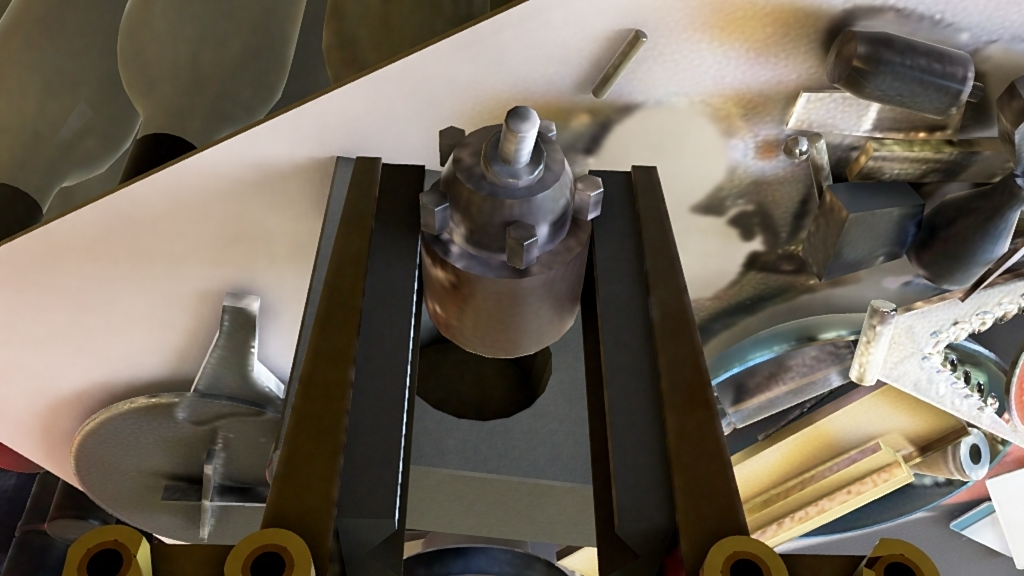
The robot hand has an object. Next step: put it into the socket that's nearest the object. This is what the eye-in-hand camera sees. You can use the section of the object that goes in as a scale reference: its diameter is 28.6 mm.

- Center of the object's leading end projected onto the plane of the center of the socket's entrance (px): (477, 390)

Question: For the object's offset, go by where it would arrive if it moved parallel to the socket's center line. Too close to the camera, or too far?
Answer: Too close.

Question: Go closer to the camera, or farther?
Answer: Farther.

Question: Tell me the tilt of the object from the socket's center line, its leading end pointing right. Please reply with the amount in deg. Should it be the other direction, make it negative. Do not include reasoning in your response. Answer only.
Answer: 8

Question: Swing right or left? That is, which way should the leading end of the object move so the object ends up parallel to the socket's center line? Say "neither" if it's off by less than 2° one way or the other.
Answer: Left
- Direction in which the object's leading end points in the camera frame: [-0.04, 0.65, 0.76]
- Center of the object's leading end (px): (501, 301)
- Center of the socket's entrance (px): (475, 353)
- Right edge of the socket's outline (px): (552, 373)
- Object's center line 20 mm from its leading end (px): (505, 227)
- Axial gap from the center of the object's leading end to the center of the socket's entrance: 29.1 mm

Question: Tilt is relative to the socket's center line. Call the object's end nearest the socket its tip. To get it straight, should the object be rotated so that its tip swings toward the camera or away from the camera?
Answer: Toward the camera

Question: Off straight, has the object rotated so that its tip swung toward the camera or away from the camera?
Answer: Away from the camera
